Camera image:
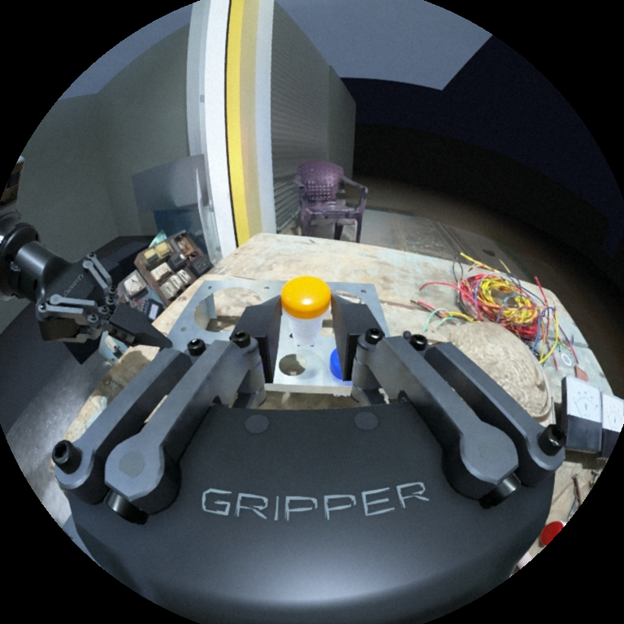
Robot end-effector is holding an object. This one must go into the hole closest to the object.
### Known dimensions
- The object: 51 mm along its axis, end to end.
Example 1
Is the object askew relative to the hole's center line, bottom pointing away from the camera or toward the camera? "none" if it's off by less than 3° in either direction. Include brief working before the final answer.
If it were straight, the object would be seen about 43° from end-on
It's seen about 34° from end-on
Its tail end leans 43 - 34 = 9° toward the camera, so its bottom points away from the camera
=> away
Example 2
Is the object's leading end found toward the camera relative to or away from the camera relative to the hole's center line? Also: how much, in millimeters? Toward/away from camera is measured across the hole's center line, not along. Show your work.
Bottom at (305, 341), hole at (292, 364)
Gap along the axis ≈ 20.2 mm
Pushed straight in, it lands at (305, 359)
Its miss has a component of 4.9 px away from the camera
Scale that way ≈ 1.04 px/mm
Offset = 4.9 / 1.04 = 4.7 mm
=> away, 4.7 mm
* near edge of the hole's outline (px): (292, 376)
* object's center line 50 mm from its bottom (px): (305, 288)
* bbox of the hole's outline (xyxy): [278, 353, 306, 376]
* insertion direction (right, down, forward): [-0.02, 0.77, 0.64]
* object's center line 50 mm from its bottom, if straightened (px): (305, 279)
